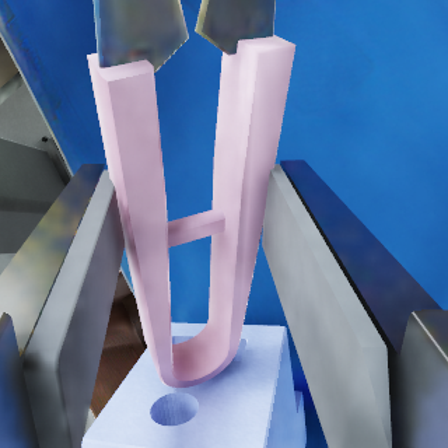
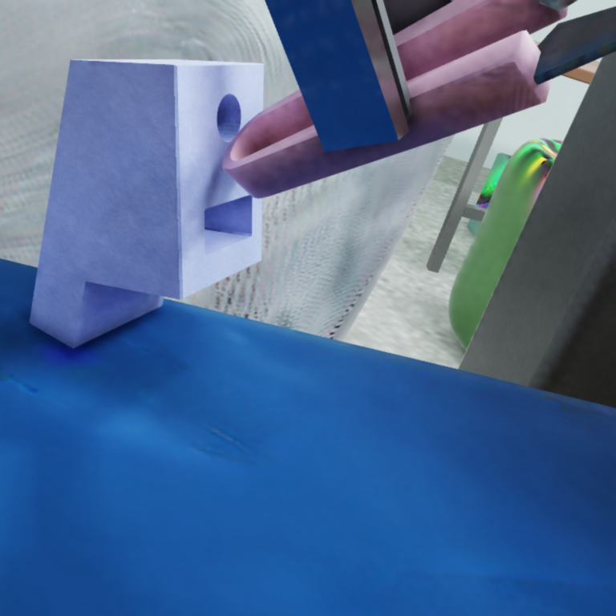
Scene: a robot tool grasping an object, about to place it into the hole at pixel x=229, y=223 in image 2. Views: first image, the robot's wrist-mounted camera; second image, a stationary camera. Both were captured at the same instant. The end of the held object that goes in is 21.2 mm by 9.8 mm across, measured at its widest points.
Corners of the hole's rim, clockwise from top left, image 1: (172, 335), (247, 338), (240, 361), (159, 356)

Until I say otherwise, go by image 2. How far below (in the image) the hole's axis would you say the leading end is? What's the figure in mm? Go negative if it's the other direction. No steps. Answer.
-13.9
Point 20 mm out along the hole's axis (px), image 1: (193, 277)
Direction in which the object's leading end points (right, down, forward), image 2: [-0.70, 0.16, 0.70]
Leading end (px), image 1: (191, 366)

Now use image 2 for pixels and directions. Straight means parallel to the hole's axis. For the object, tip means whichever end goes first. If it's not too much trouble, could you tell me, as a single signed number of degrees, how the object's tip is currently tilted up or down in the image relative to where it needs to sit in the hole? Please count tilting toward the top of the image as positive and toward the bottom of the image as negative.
-19.8°

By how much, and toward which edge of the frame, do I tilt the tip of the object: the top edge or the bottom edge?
19.8° toward the top edge
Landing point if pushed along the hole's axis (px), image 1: (194, 380)

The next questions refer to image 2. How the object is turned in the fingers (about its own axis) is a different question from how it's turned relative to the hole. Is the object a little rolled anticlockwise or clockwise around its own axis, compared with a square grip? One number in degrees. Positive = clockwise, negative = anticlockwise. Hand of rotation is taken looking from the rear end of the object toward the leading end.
-21.9
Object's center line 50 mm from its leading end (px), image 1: (191, 201)
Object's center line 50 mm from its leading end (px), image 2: (413, 84)
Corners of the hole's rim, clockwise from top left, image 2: (204, 209), (252, 194), (252, 236), (204, 255)

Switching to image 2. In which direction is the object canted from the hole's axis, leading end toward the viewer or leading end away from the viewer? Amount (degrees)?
Away, 20.9°

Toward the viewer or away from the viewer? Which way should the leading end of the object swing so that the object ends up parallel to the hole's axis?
Toward

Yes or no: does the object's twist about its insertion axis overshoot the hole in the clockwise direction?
No
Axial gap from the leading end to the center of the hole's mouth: 3.7 mm

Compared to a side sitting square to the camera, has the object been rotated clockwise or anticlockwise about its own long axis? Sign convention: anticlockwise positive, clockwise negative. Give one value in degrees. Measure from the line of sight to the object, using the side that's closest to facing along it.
29.5
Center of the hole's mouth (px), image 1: (204, 347)
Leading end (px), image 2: (239, 164)
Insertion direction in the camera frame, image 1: [0.15, 0.98, 0.10]
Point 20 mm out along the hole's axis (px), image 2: (304, 234)
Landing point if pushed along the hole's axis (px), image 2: (226, 163)
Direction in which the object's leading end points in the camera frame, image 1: [0.03, 0.83, 0.56]

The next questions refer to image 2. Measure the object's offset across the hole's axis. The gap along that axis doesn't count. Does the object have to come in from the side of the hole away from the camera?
No

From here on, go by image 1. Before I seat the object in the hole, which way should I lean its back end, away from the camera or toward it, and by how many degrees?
Away from the camera, by 28.0 degrees.

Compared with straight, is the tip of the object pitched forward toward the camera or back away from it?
The tip is pitched back away from the camera.
